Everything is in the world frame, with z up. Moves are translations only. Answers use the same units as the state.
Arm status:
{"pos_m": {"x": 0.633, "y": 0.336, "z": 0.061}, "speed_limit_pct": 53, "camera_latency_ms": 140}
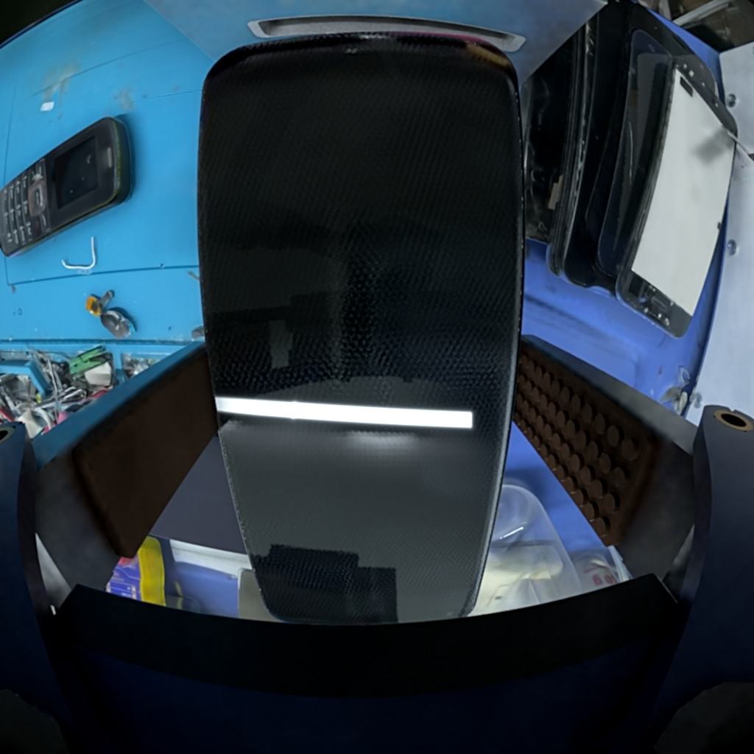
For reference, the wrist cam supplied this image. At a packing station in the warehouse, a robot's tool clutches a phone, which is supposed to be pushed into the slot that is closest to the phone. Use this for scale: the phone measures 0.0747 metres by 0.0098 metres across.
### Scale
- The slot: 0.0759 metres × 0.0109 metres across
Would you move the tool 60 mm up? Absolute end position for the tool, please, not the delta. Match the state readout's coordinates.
{"x": 0.633, "y": 0.336, "z": 0.121}

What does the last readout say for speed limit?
53%
